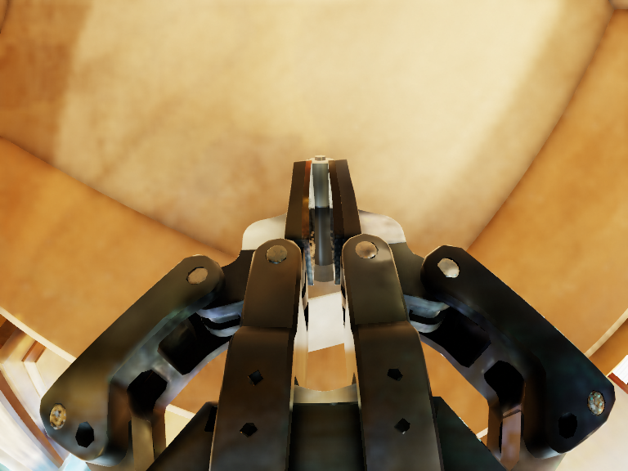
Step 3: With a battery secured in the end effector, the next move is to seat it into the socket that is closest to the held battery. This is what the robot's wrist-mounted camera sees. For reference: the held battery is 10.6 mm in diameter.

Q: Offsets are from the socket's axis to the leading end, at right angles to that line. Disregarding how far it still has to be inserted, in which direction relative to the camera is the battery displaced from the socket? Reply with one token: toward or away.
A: toward
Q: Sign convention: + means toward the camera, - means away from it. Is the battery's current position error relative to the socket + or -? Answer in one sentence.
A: The error is +.
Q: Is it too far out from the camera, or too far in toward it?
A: Too far in toward the camera, 3 mm.
